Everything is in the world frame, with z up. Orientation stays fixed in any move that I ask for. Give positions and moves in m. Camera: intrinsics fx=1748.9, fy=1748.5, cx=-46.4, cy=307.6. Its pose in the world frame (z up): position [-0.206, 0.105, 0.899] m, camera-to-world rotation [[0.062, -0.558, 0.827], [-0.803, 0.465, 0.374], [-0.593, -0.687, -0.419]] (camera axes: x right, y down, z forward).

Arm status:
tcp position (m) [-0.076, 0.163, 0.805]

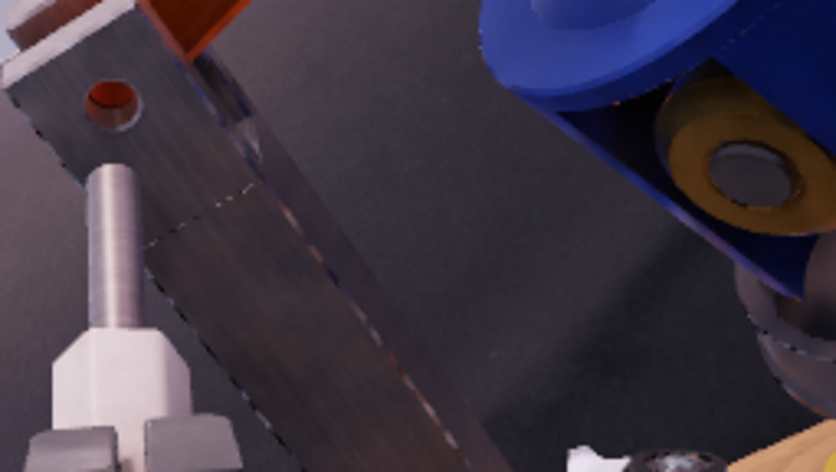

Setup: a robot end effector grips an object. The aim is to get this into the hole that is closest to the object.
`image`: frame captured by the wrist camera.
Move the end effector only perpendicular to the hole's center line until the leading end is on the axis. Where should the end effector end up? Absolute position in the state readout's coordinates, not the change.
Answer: [-0.076, 0.163, 0.805]
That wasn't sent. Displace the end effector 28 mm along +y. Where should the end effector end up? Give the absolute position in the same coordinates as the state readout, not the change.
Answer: [-0.076, 0.191, 0.805]
